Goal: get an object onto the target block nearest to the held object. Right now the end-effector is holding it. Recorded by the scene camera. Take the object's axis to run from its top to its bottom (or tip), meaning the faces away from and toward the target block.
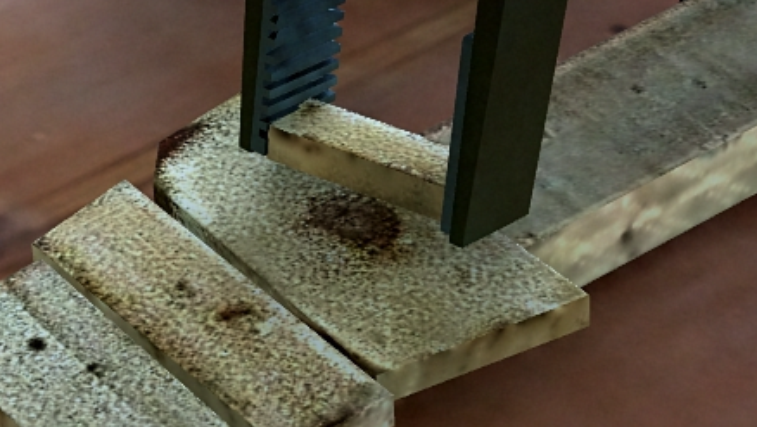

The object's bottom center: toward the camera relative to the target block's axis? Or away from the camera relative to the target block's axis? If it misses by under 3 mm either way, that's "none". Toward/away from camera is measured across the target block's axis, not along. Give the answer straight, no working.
away

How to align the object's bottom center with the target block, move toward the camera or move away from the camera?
toward

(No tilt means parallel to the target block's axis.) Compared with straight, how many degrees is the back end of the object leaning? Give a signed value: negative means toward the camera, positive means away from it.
+8°

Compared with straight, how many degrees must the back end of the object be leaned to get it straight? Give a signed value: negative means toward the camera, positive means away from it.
-8°

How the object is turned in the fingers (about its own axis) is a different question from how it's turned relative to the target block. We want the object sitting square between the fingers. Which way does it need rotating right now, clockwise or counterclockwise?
It needs rotating clockwise, by 7°.

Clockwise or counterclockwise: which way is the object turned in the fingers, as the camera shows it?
counterclockwise
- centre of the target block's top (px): (338,218)
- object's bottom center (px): (383,180)
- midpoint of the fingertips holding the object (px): (381,176)
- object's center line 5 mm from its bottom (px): (384,160)
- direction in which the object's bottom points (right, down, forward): [0.00, 0.89, 0.46]
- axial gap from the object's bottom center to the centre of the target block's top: 5.5 mm
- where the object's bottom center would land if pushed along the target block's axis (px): (383,200)
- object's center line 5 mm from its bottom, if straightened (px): (382,161)
